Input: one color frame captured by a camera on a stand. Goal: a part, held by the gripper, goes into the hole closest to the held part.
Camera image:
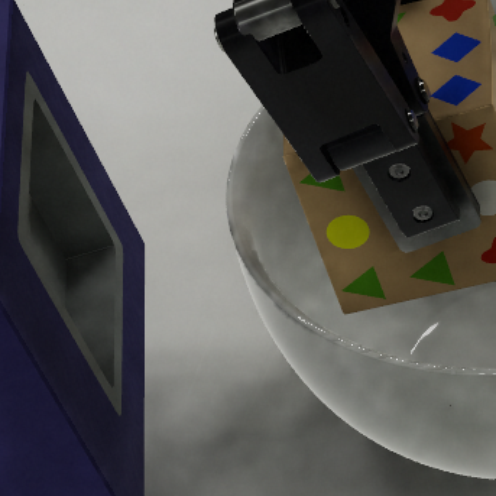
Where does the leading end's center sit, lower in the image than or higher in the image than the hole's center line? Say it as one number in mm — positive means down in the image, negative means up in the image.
0.4

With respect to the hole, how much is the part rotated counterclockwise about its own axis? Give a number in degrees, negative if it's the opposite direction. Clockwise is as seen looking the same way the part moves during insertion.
-4

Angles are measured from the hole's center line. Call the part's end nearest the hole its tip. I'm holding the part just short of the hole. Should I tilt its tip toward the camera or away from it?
Away from the camera.

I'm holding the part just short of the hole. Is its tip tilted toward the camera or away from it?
Toward the camera.

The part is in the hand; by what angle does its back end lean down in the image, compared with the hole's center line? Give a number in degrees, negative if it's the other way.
3

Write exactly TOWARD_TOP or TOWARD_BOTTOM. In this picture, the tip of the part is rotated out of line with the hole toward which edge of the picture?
TOWARD_TOP
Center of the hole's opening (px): (73, 243)
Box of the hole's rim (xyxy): [26, 94, 115, 392]
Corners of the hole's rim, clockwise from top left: (33, 94), (115, 245), (113, 392), (26, 240)
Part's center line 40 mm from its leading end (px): (462, 138)
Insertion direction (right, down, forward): [-0.92, 0.27, 0.29]
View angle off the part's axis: 81°
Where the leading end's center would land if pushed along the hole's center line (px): (73, 244)
